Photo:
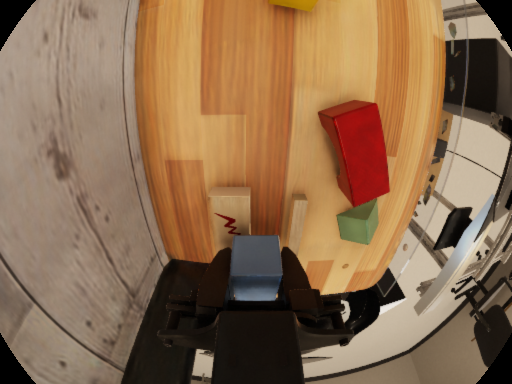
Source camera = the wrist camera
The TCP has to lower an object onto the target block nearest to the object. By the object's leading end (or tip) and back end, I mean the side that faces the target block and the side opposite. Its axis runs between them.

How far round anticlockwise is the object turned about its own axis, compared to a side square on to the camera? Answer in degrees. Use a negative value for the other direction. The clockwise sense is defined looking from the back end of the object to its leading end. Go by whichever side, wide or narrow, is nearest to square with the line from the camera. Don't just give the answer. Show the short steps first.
Across its leading end, its midline runs from [235, 257] to [275, 257]
Square to the camera, that would run from [235, 257] to [275, 257]
So it's rolled about 0°
Final answer: 0
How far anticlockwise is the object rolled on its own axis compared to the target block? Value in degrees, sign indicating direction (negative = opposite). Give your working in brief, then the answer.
Across its leading end, its midline runs from [235, 257] to [275, 257]
Matched to the target block, that would run from [235, 257] to [275, 257]
So it's rolled about 0°
Final answer: 0
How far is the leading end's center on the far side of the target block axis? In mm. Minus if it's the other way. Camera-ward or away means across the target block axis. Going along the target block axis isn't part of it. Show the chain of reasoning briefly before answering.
Leading end at [255, 257], target block at [231, 232]
Gap along the axis ≈ 10.9 mm
Pushed straight on, it lands at [255, 247]
Its miss has a component of 13.7 px further from the camera
Scale that way ≈ 0.98 px/mm
Offset = 13.7 / 0.98 = 14.0 mm
Final answer: 14.0
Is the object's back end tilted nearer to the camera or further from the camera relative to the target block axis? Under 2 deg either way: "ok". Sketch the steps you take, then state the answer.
Leading end at [255, 257]
20 mm back along its center line: [255, 281]
If it were straight, that would be at [255, 278]
The difference has a component of 4.3 px further from the camera
At about 0.88 px/mm, that's 4.3 / 0.88 = 4.9 mm
Its back end leans asin(4.9 / 20) = 14° that way, so its leading end points nearer to the camera
Final answer: Further
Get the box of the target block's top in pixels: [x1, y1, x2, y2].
[207, 196, 250, 260]
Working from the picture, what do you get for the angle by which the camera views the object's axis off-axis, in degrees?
60 deg
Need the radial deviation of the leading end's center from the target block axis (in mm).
23.9 mm
